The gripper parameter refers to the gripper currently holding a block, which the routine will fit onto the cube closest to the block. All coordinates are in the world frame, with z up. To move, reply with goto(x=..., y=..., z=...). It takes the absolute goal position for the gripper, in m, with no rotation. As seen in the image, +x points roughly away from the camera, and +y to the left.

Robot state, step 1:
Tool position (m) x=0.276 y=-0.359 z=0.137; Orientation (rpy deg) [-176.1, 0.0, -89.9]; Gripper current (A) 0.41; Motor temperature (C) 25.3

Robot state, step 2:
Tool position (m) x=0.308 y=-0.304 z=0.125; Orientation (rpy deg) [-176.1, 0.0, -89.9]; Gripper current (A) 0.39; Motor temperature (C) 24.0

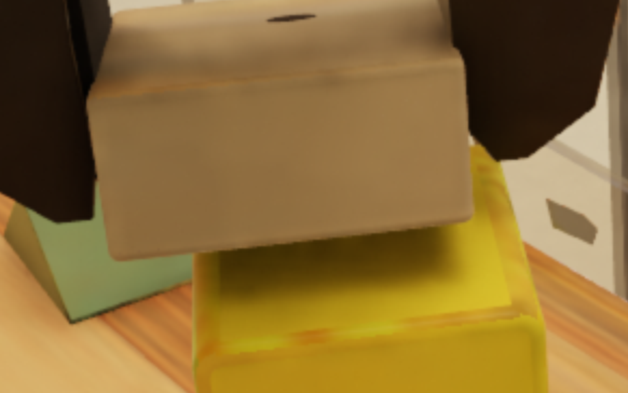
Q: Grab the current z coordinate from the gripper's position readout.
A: 0.125 m
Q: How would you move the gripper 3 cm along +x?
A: goto(x=0.338, y=-0.304, z=0.125)
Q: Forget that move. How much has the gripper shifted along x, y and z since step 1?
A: x=0.032 y=0.055 z=-0.012
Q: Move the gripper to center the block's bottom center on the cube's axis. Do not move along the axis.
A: goto(x=0.305, y=-0.309, z=0.125)
